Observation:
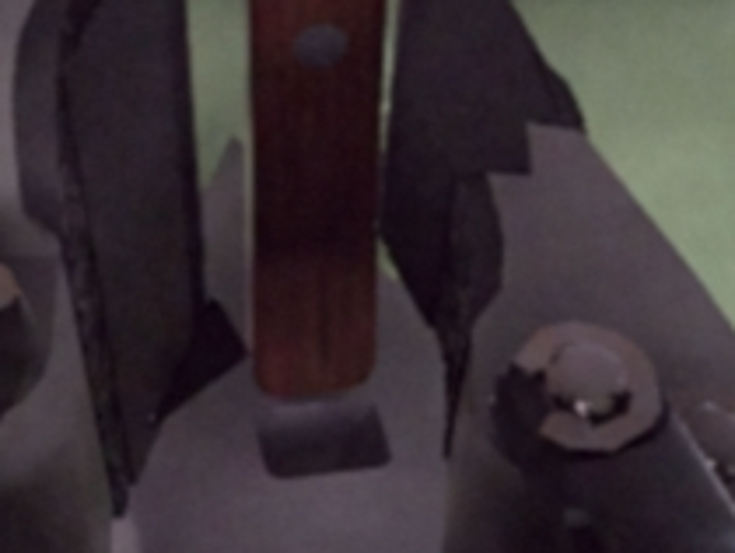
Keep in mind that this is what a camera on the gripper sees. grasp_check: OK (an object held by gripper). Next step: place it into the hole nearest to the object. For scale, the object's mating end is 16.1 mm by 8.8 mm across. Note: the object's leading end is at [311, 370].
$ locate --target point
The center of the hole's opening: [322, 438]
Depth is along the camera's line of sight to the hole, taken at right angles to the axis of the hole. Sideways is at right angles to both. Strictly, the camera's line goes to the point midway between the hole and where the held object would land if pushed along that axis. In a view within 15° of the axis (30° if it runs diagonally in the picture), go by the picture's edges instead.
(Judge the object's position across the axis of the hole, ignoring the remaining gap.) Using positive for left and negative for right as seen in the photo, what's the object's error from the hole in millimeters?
+5.1 mm
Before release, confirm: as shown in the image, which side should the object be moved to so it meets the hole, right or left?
Right
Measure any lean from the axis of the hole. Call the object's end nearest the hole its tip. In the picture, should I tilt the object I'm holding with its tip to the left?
Yes
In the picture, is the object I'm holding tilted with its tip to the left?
No
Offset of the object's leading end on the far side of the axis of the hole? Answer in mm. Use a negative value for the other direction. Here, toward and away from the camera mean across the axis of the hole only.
5.7
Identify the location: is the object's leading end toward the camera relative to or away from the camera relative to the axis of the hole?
away
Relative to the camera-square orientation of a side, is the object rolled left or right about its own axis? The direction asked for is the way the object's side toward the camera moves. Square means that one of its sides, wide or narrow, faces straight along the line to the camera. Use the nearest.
right
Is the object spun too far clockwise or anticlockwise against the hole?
clockwise
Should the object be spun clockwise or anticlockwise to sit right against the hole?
anticlockwise
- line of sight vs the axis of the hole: 33°
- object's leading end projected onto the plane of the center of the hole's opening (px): [303, 387]
